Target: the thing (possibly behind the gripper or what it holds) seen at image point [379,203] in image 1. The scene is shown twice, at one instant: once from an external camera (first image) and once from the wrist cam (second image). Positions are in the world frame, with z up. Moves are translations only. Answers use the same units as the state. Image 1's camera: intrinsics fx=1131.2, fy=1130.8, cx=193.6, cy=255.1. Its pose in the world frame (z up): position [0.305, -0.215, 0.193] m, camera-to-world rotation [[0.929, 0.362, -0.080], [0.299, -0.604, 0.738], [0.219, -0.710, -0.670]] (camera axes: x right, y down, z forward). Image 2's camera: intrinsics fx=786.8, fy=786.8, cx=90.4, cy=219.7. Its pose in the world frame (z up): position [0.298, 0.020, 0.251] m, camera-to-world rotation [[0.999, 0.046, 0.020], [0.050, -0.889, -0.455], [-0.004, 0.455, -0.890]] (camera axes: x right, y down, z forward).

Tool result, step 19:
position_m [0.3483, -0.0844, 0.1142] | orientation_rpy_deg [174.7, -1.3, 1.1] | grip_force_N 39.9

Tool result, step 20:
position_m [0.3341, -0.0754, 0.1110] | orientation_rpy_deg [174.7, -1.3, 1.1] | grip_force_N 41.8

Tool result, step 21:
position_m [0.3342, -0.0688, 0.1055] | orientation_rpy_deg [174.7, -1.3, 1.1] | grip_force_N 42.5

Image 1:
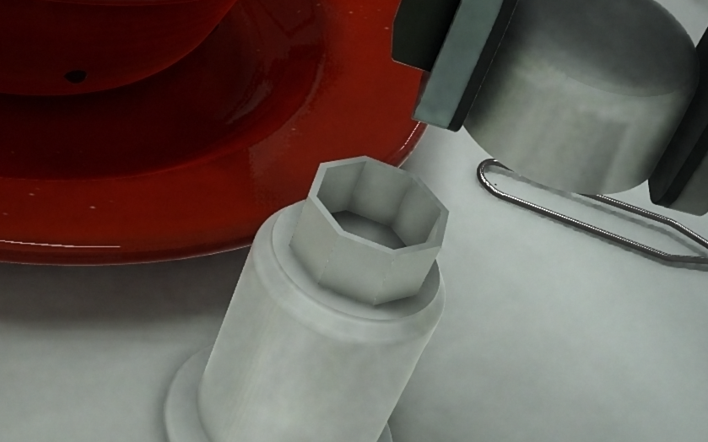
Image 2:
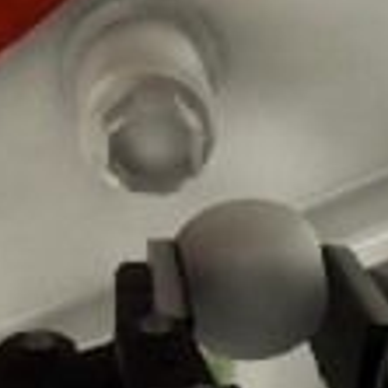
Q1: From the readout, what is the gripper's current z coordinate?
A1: 0.1055 m
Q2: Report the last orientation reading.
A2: [174.7, -1.3, 1.1]
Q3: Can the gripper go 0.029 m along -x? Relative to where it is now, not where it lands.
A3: [-0.0290, 0.0000, 0.0000]
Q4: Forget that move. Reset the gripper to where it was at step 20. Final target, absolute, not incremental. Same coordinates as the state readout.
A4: [0.3341, -0.0754, 0.1110]
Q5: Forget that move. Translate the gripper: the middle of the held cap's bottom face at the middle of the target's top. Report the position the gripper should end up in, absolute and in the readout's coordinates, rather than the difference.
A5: [0.3163, -0.0588, 0.0715]
